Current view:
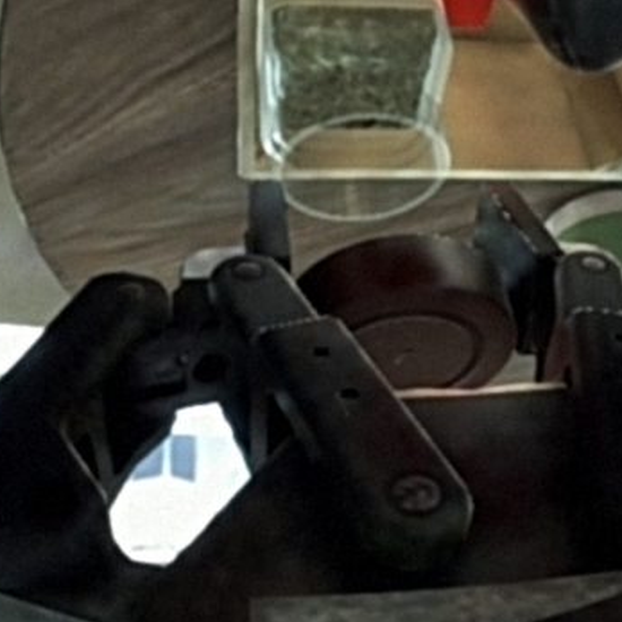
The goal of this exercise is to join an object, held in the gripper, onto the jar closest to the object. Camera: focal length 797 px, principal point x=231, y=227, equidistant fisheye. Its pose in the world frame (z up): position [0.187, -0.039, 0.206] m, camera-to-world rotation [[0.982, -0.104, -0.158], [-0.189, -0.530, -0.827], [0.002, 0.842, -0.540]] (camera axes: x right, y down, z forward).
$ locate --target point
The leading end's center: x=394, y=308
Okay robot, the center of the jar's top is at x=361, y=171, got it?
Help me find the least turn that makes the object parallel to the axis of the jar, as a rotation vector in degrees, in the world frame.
[10, -1, 0]

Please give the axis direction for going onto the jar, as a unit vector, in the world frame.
[0.00, 0.00, -1.00]

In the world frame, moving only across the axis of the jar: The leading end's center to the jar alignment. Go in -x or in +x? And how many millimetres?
3.6 mm -x

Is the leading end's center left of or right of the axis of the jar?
right

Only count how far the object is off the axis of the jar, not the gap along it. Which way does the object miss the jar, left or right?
right

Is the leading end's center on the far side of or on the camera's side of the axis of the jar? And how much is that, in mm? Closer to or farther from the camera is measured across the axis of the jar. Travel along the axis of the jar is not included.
4.4 mm to the far side

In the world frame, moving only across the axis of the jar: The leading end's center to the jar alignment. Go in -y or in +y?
+y

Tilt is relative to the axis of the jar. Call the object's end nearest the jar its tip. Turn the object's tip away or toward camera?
toward

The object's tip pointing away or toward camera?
away

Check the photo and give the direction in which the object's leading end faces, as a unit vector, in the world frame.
[-0.03, -0.18, -0.98]
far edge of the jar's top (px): x=368, y=220
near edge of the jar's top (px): x=353, y=113
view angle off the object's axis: 53.6 degrees
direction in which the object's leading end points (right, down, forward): [0.01, -0.73, 0.68]
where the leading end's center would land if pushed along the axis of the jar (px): x=379, y=181
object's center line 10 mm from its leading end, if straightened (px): x=399, y=354
